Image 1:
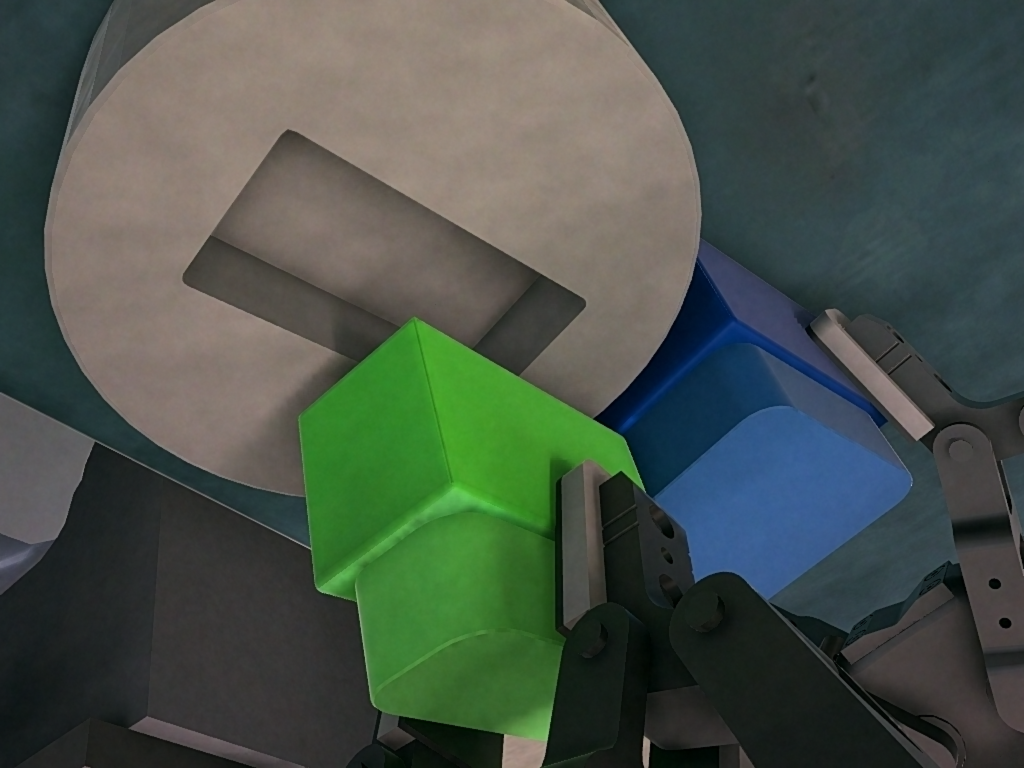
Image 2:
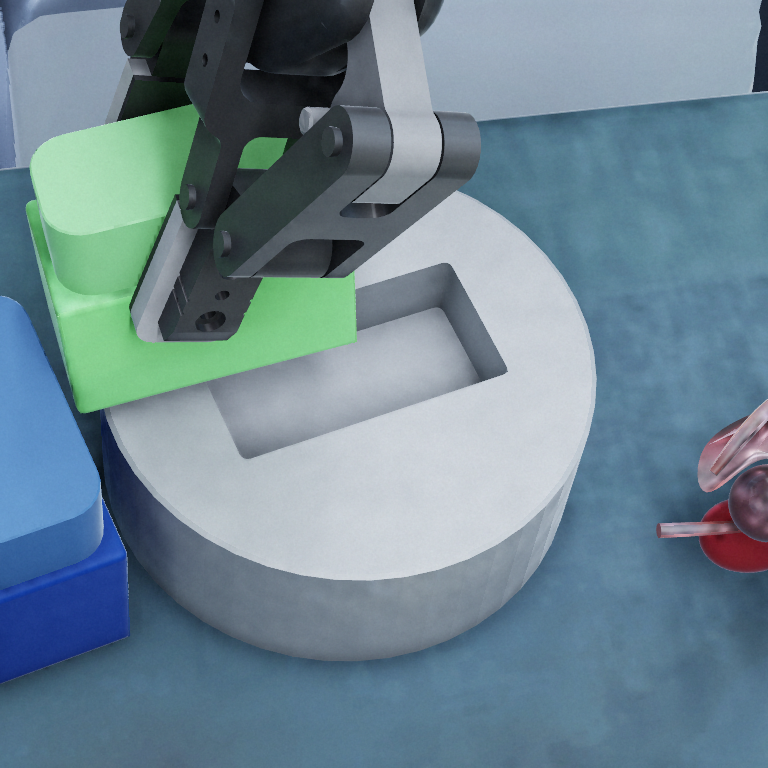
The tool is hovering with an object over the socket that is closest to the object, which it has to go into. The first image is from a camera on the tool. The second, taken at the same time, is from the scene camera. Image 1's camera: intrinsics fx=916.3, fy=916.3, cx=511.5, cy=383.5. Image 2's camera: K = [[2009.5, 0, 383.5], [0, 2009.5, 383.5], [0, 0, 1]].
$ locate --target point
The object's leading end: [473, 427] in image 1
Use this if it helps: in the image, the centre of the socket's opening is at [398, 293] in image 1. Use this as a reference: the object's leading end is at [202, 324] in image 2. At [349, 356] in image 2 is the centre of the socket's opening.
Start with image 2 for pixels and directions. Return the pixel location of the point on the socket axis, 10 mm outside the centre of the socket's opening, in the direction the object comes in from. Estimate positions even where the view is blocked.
[352, 332]

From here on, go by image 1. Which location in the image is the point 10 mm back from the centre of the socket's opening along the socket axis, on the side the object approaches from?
[406, 328]

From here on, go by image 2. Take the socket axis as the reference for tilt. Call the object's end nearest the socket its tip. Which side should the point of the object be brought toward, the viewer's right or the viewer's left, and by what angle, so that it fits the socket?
The viewer's left, 5°

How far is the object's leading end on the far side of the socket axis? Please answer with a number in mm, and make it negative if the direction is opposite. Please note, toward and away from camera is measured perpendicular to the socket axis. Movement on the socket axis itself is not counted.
2.1

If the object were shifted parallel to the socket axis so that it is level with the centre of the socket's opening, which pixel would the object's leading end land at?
[201, 338]

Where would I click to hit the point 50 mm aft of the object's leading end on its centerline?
[182, 179]

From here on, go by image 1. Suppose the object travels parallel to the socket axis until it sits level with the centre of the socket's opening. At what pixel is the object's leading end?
[468, 408]

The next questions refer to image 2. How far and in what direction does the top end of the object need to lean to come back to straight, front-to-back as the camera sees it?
2° toward the camera

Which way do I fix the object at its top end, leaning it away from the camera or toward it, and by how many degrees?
Toward the camera, 2°

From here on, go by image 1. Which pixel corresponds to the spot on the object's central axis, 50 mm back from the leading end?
[534, 657]

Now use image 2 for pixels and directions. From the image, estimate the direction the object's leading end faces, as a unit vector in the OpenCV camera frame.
[0.01, 0.57, 0.82]

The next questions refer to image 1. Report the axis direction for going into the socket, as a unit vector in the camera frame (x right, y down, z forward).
[-0.22, -0.67, 0.71]

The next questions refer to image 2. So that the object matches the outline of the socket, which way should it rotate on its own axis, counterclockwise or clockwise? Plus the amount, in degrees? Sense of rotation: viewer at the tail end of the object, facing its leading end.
Counterclockwise, 6°

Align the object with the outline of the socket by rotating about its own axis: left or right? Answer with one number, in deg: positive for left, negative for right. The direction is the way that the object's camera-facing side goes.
-6

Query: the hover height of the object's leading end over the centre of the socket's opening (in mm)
5.5 mm
